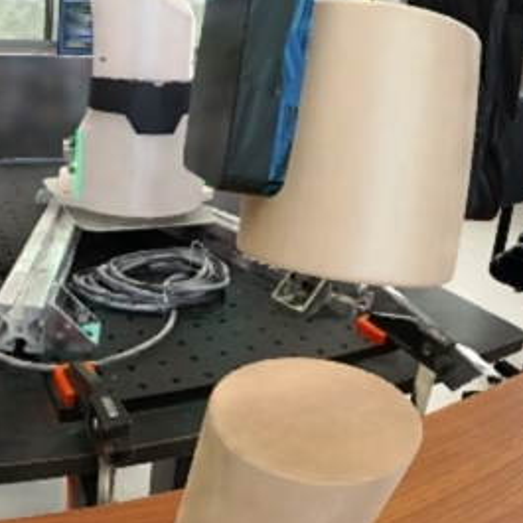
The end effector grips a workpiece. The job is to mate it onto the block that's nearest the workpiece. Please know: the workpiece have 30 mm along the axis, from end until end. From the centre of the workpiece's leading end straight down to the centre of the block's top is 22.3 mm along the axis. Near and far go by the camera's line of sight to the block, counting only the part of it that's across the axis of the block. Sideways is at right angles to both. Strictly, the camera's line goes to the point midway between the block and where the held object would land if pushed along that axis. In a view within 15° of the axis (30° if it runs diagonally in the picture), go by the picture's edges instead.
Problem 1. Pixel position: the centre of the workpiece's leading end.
[344, 262]
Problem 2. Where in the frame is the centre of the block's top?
[317, 409]
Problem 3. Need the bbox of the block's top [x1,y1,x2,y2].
[208, 355, 424, 481]
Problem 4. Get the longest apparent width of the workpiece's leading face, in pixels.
219 px
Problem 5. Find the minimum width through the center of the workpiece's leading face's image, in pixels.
34 px
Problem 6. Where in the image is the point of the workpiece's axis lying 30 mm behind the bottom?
[372, 30]
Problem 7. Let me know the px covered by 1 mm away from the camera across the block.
3.9
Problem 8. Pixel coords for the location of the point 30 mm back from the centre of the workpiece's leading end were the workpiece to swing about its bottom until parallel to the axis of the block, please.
[372, 23]
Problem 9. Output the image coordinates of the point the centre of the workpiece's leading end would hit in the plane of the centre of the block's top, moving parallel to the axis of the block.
[316, 406]
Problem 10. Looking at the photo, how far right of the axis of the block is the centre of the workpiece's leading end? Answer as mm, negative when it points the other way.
-0.3
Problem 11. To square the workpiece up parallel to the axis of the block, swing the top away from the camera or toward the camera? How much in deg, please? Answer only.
toward, 10.7 degrees
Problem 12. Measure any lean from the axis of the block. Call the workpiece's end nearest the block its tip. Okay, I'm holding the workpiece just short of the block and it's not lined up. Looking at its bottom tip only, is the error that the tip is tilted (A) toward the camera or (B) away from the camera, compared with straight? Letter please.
A
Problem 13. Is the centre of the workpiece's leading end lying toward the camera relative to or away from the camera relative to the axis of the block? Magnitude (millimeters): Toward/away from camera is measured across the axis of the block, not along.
away, 0.6 mm
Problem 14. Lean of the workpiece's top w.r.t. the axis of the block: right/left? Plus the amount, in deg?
0.0 degrees
